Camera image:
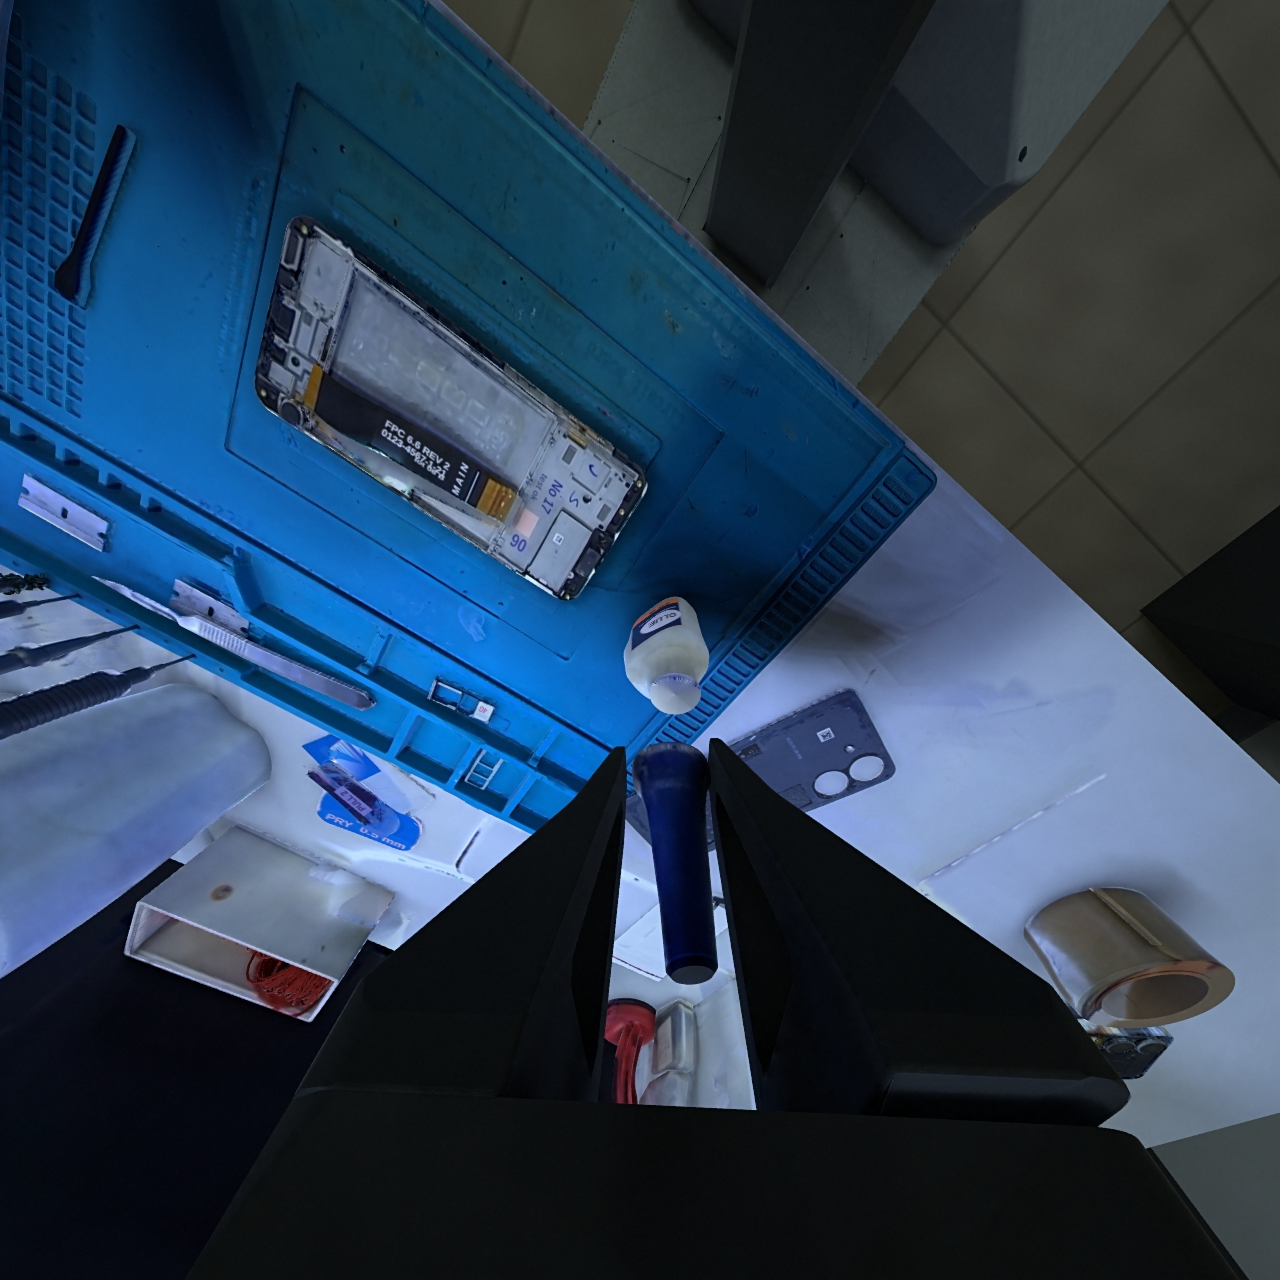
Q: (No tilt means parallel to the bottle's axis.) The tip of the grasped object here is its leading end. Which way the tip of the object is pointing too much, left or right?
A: It points too much to the left.
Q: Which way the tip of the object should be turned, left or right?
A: It should be turned to the right.
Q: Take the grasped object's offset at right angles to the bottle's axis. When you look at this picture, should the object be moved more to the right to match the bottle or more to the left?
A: right
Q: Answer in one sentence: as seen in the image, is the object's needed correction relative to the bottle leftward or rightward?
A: Its needed correction is rightward.
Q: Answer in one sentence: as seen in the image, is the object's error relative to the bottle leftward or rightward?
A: Its error is leftward.
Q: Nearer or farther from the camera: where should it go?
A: nearer
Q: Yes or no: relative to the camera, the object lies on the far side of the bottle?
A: Yes
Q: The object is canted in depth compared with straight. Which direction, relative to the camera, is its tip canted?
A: Toward the camera
